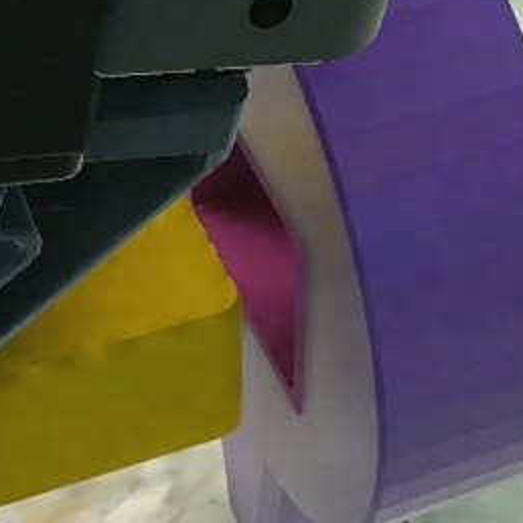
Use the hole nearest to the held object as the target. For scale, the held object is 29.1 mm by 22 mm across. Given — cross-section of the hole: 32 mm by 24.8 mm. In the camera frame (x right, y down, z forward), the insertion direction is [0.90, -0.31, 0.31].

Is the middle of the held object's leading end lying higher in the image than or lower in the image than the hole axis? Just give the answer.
Lower
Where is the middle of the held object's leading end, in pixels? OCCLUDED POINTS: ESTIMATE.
(201, 279)
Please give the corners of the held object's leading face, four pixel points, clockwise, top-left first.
(152, 123), (249, 302), (248, 433), (160, 260)
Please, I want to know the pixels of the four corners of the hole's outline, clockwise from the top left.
(183, 49), (296, 245), (293, 395), (191, 206)
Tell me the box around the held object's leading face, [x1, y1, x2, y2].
[152, 123, 249, 433]
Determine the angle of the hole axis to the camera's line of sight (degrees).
76 degrees
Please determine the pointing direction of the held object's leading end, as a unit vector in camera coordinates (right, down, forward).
[0.90, -0.29, 0.32]
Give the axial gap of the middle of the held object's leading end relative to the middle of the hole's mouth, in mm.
6 mm
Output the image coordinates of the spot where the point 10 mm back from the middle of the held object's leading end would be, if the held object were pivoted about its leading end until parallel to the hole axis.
(115, 304)
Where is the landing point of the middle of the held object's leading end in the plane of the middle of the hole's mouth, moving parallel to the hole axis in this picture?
(251, 265)
